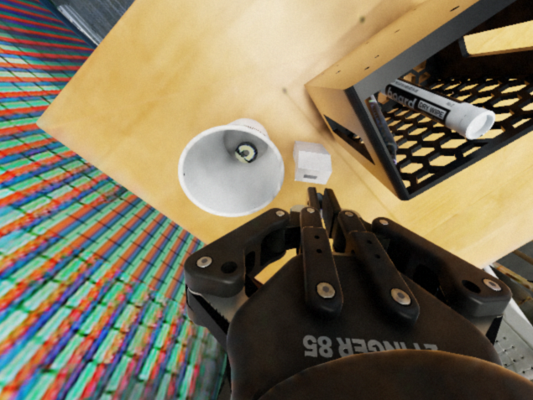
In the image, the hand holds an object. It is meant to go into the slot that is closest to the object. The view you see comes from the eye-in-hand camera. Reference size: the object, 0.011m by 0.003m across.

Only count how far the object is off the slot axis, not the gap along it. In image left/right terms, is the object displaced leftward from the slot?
No

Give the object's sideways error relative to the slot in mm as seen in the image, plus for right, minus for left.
+6.6 mm

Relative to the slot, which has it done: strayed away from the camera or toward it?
toward

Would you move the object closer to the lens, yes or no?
No

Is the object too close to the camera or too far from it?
Too close
